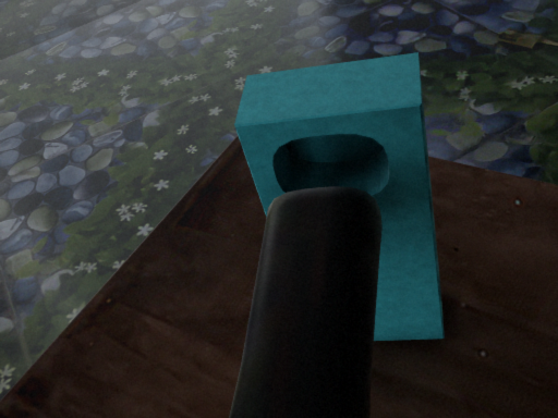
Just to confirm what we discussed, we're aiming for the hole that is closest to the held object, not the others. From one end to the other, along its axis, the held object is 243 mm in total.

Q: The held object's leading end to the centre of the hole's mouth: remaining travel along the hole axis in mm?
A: 14 mm

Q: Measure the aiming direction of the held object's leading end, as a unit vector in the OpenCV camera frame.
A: [0.13, -0.60, 0.79]

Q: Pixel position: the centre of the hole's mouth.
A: [330, 169]

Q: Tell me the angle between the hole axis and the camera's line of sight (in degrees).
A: 42

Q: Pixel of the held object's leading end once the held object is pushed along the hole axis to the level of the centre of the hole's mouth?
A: [328, 180]

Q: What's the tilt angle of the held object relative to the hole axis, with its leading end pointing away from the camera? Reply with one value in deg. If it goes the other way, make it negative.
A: 8

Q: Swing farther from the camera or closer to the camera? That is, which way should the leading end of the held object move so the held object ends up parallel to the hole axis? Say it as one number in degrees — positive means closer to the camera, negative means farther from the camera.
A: 8

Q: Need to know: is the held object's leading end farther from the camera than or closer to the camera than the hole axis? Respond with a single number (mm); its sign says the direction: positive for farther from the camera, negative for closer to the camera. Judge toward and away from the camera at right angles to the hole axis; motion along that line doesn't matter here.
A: 4

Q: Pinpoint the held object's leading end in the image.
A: [324, 217]

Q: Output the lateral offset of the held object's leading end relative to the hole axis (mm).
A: 4
